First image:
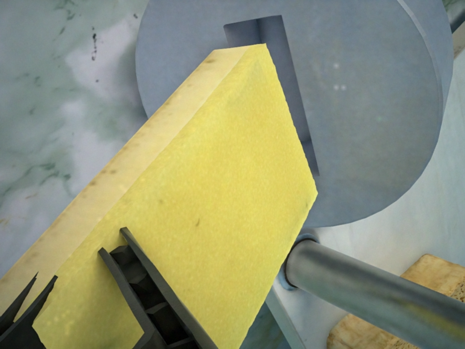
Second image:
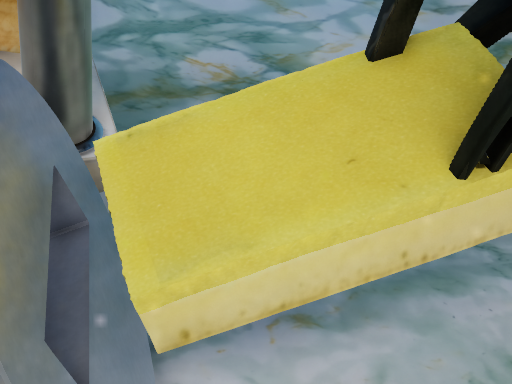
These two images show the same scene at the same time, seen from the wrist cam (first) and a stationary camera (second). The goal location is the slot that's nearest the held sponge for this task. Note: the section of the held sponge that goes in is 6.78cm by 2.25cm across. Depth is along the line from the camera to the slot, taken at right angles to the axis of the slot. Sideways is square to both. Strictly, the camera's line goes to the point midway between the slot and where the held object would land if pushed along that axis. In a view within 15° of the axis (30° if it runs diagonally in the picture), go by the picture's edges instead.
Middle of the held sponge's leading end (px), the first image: (270, 124)
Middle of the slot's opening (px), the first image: (273, 104)
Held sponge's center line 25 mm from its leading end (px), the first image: (240, 168)
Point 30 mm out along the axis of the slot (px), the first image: (245, 143)
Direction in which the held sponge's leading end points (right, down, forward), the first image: [0.45, -0.65, 0.60]
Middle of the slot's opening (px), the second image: (69, 272)
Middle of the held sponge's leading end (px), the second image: (119, 240)
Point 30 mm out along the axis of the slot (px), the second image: (173, 235)
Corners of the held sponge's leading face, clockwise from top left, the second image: (91, 140), (113, 196), (152, 357), (127, 299)
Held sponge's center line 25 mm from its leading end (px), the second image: (208, 210)
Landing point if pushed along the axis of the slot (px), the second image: (62, 260)
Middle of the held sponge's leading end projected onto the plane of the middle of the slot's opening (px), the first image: (284, 104)
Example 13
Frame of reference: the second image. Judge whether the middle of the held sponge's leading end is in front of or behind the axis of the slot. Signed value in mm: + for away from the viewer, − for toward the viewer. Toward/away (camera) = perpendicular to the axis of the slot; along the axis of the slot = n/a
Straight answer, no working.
-2.5
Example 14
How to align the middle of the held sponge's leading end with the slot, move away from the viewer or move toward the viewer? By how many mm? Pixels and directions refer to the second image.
2.5 mm away
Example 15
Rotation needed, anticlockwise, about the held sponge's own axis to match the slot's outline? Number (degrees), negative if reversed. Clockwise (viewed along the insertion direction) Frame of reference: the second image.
-1
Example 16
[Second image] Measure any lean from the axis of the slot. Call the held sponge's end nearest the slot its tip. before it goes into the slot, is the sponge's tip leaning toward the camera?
yes
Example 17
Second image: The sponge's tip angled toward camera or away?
toward
